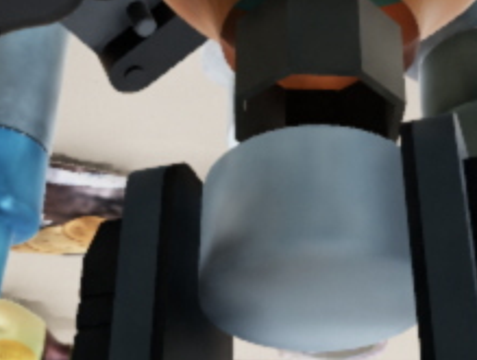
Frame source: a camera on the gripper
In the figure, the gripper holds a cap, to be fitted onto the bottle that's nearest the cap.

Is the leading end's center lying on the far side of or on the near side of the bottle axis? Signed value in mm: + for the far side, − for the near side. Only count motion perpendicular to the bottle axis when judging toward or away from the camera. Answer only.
2.3
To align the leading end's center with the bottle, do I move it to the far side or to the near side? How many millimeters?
Near side, 2.3 mm
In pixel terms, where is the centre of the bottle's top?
(318, 122)
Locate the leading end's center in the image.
(316, 188)
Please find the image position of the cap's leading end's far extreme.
(317, 244)
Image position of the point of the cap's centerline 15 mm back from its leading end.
(318, 290)
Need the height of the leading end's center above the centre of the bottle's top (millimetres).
9.0 mm
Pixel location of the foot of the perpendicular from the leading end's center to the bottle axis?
(319, 178)
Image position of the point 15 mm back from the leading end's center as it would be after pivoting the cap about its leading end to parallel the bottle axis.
(318, 290)
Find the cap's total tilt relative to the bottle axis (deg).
0.3°
